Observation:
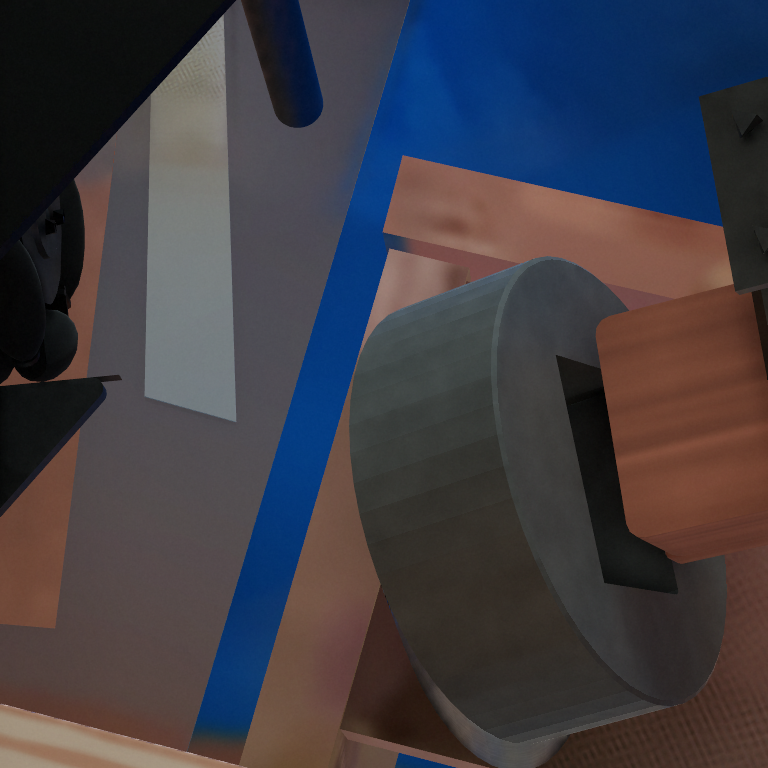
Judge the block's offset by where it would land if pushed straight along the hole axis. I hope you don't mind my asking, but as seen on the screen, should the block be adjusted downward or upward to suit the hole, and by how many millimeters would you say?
Downward, 4 mm

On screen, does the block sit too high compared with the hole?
Yes

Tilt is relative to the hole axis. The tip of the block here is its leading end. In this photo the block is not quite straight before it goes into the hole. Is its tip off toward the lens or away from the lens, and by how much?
Toward the lens, 8°

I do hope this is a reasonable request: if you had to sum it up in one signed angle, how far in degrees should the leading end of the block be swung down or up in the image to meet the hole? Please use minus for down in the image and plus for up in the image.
-5°

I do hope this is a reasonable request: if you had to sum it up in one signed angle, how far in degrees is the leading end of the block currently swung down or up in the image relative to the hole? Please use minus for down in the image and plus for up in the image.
+5°

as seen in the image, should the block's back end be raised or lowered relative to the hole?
it should be raised.

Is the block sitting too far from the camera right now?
Yes

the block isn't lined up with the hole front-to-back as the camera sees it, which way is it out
back, away from the camera

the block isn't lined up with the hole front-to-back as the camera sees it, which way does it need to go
forward, toward the camera
